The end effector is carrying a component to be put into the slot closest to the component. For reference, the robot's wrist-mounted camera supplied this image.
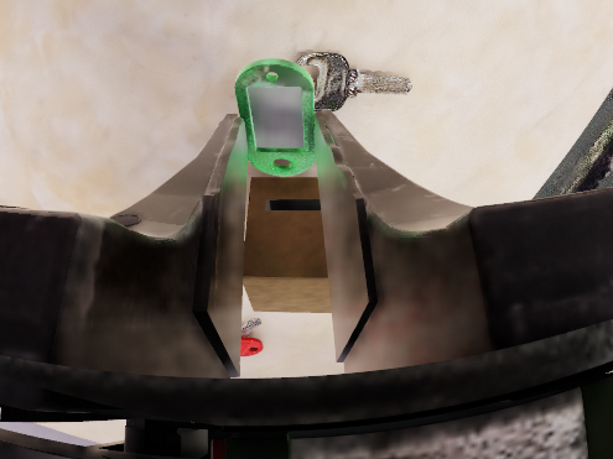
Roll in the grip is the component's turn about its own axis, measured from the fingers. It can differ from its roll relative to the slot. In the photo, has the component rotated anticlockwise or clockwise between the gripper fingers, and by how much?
It has rotated 7° clockwise between the fingers.

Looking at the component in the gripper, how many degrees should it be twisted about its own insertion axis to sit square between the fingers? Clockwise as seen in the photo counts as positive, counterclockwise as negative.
-7°

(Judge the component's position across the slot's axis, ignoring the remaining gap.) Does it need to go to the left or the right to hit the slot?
right

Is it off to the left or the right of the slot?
left

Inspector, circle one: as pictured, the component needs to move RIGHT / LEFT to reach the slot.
Right

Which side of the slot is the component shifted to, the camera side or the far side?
The far side, 3.6 mm.

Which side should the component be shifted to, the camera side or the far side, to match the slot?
The camera side, 3.6 mm.

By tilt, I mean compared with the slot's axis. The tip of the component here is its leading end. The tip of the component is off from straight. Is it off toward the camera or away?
toward

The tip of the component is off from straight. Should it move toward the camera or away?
away

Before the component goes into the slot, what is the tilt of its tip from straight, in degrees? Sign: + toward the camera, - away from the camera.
+4°
